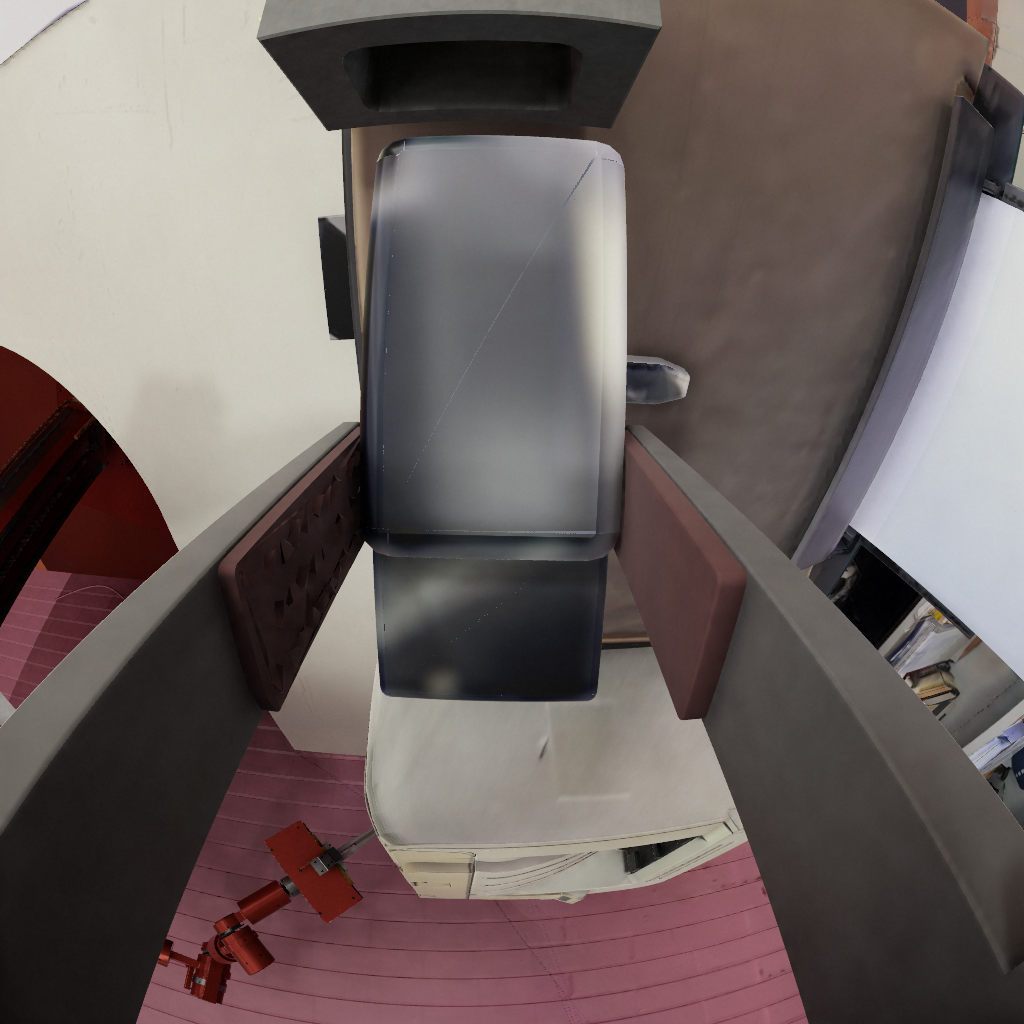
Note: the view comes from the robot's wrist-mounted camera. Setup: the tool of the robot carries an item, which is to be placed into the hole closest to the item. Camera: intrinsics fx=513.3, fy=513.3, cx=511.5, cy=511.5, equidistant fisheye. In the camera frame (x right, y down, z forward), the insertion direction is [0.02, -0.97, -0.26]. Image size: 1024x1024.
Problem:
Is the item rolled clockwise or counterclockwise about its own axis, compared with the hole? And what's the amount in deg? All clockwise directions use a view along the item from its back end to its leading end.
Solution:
counterclockwise, 1 deg

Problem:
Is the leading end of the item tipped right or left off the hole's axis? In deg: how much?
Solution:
right, 1 deg

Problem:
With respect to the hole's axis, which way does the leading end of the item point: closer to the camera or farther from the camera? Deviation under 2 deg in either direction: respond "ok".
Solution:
farther

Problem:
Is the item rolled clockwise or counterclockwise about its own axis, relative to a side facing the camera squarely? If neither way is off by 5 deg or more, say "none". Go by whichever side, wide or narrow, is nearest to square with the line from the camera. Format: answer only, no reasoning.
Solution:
none
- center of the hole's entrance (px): [463, 78]
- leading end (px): [501, 160]
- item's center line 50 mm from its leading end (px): [493, 407]
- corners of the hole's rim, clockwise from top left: [335, 51], [587, 45], [568, 112], [368, 114]
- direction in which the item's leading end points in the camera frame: [0.03, -0.99, -0.16]
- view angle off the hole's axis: 57 deg
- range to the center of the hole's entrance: 11.7 cm
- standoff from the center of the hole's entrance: 20.2 mm
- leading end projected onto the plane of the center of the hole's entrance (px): [503, 80]
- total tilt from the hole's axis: 6 deg
